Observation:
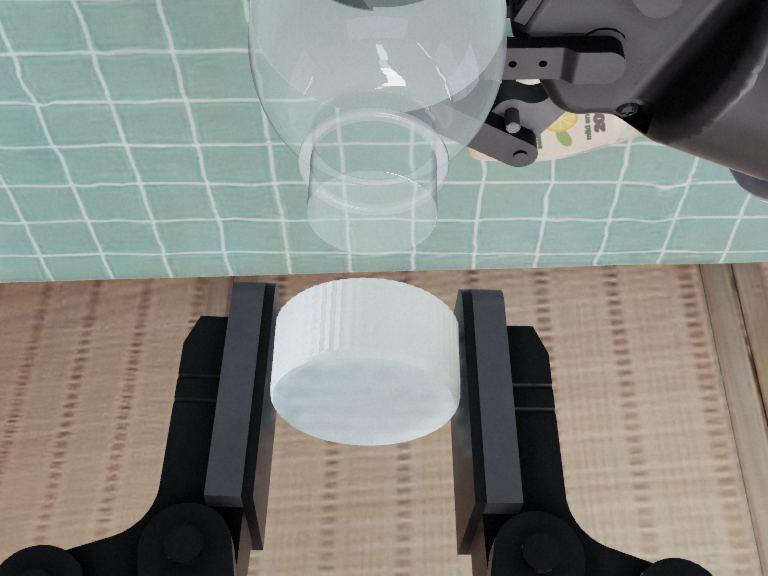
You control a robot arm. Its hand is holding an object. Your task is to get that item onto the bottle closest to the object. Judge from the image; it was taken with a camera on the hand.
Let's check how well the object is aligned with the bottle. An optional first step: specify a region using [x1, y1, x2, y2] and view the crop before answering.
[180, 0, 640, 460]
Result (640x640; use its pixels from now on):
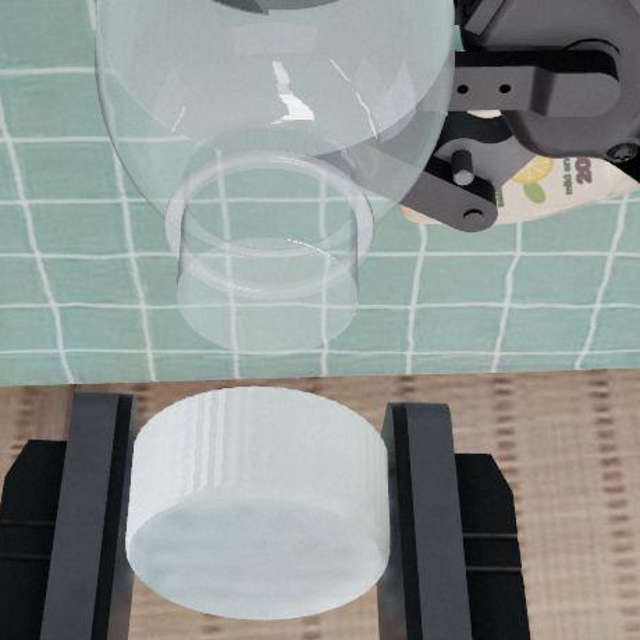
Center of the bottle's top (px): (267, 300)
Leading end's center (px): (260, 461)
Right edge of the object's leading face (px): (388, 465)
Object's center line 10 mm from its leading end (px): (258, 534)
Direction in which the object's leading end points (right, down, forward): [0.02, -0.80, 0.59]
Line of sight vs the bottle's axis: 50°
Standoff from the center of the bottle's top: 34.8 mm
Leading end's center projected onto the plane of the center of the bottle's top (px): (266, 243)
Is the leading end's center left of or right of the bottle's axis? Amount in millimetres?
Left, 0.3 mm
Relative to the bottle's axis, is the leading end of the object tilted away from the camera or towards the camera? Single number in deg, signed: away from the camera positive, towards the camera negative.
1
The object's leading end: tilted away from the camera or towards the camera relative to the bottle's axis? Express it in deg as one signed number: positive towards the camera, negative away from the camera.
-1
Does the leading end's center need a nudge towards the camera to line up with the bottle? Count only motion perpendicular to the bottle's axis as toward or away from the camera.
No
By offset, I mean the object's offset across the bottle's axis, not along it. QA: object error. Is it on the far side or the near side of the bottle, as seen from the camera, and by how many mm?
Near side, 12.1 mm
